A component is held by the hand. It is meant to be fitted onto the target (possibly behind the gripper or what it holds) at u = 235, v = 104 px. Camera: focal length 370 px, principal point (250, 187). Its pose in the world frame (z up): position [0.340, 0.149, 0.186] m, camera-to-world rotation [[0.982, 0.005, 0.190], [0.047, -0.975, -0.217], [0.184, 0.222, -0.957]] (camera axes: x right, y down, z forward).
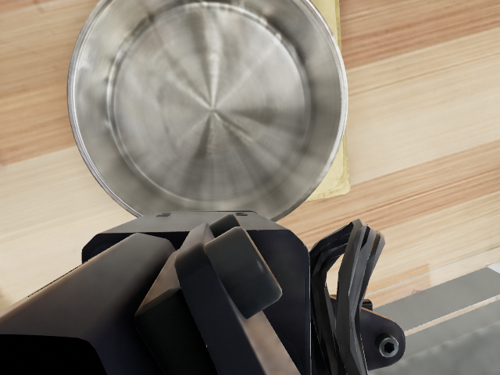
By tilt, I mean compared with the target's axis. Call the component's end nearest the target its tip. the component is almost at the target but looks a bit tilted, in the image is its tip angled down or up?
its tip is angled down.
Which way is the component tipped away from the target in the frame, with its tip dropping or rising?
dropping
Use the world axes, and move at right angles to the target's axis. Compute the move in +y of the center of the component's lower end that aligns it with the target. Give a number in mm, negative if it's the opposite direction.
+2.3
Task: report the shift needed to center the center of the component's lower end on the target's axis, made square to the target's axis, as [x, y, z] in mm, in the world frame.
[11.5, 2.3, 0.0]
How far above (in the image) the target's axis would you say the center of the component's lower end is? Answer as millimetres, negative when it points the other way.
-1.8
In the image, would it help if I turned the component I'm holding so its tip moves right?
No
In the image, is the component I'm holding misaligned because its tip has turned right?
Yes
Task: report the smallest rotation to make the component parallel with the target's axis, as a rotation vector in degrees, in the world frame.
[4, 6, 0]
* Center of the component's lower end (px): (213, 108)
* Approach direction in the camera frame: [-0.18, -0.22, 0.96]
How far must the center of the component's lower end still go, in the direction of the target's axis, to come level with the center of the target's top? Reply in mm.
Can't tell exactly from nearly end-on: roughly 4 to 23 mm. A look from the side would help.
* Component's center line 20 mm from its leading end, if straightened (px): (217, 109)
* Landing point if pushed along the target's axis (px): (210, 108)
